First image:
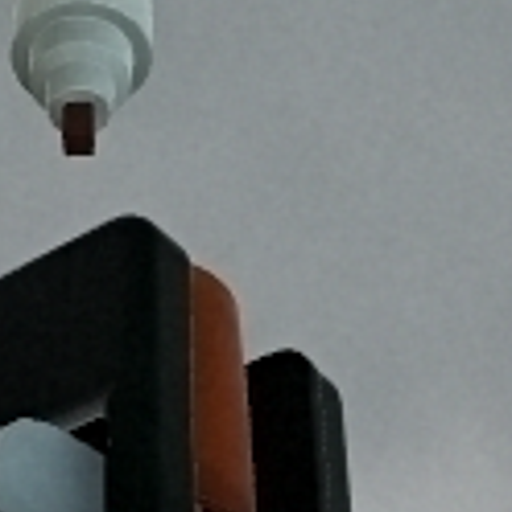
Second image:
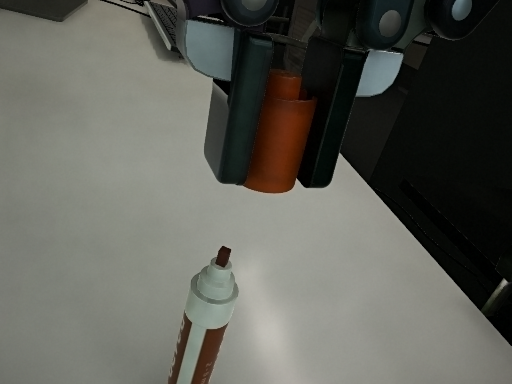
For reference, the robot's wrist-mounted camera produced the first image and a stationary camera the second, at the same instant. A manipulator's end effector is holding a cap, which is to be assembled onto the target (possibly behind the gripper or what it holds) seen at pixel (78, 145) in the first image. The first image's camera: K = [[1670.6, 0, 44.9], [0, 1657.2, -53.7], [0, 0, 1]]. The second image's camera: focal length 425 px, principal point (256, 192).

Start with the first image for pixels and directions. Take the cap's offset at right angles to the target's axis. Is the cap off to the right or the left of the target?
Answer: It's off to the right.

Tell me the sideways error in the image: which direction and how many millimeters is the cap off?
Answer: Right, 7 mm

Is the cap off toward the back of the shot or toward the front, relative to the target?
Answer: Toward the front

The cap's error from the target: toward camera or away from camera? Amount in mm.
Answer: Toward camera, 7 mm.

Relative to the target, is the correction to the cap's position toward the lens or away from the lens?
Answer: Away from the lens

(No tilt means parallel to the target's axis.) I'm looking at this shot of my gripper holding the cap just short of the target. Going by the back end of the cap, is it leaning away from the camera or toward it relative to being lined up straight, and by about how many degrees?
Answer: Away from the camera, 6°
